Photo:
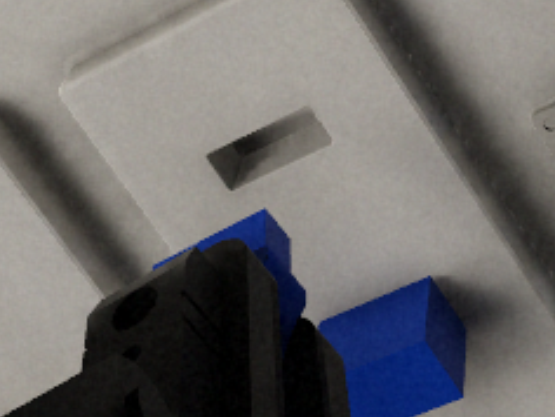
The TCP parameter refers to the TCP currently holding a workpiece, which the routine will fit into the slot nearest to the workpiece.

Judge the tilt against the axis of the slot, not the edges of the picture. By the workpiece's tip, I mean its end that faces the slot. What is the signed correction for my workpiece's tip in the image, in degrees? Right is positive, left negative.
8.9°

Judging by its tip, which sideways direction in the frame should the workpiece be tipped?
Right

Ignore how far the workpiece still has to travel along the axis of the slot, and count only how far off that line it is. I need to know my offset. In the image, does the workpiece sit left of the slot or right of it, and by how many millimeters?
Left of it, 3 mm

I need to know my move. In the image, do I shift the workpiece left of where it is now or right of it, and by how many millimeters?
Right of it, 3 mm

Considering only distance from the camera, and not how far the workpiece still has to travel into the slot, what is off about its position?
It is too close to the camera

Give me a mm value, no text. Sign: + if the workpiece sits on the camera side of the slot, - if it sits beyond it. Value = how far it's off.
4
